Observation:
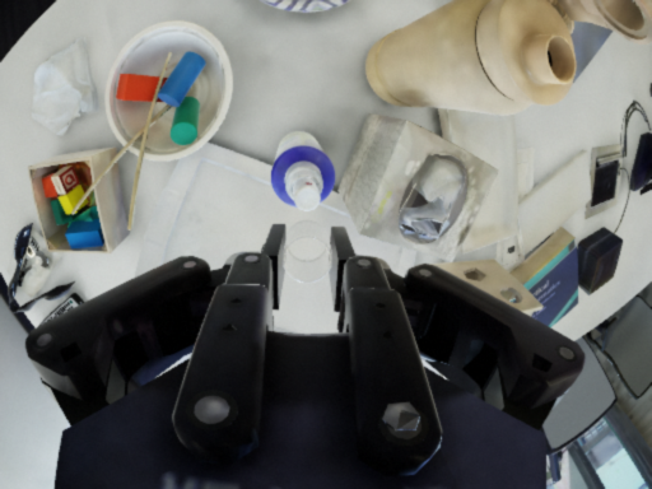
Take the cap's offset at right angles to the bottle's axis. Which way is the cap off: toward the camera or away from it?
Away from the camera, 13.7 mm.

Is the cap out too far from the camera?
Yes

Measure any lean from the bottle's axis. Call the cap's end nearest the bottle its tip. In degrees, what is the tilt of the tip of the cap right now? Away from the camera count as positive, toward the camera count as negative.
+15°

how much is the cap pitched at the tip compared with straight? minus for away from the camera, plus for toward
-15°

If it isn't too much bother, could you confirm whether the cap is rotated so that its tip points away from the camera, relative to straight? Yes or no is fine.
Yes

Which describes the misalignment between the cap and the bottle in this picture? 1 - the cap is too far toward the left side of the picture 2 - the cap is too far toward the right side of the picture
1

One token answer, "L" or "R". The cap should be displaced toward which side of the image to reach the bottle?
R
